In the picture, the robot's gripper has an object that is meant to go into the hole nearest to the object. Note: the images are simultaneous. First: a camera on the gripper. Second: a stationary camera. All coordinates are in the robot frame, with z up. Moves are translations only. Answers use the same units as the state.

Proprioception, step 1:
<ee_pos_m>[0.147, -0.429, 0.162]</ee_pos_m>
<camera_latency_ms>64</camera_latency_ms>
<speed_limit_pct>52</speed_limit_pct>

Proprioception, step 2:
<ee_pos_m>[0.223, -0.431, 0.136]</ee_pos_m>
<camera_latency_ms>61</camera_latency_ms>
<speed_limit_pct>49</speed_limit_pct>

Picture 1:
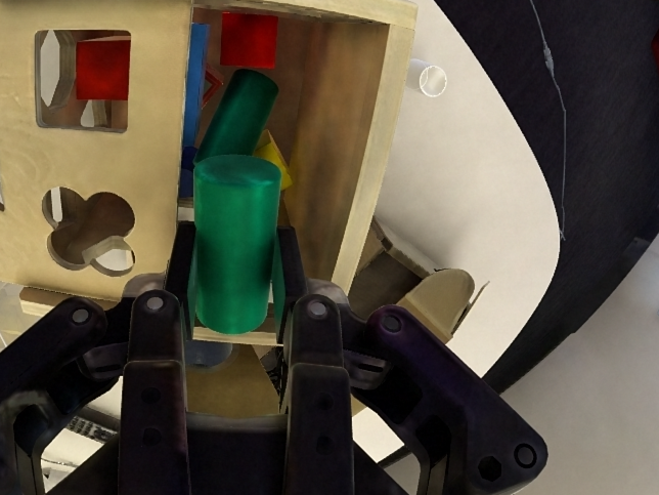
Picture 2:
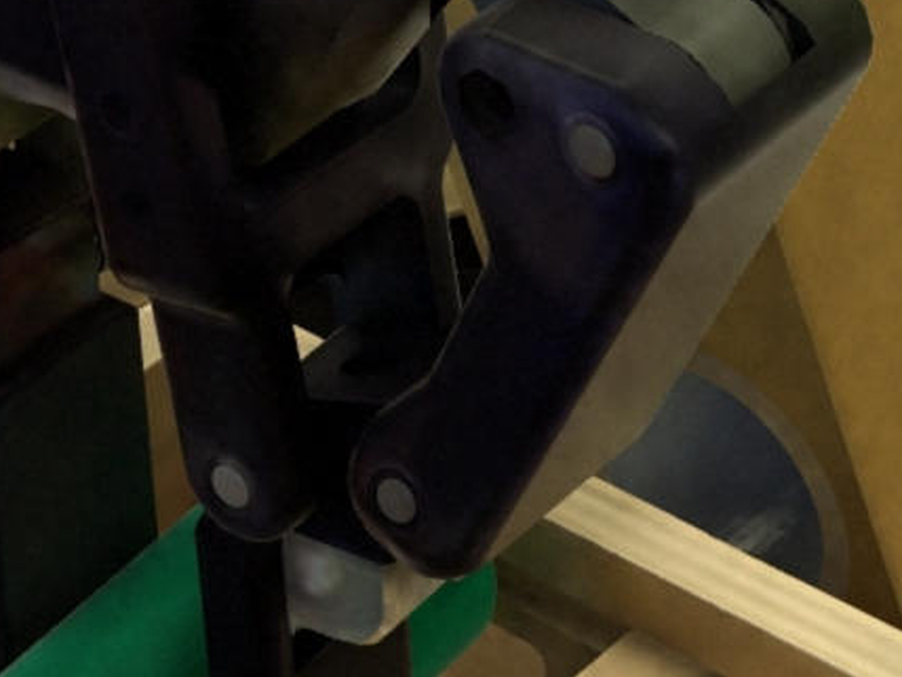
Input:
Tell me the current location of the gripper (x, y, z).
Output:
[0.223, -0.431, 0.136]
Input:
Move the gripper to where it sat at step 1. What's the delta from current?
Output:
[-0.076, 0.002, 0.026]
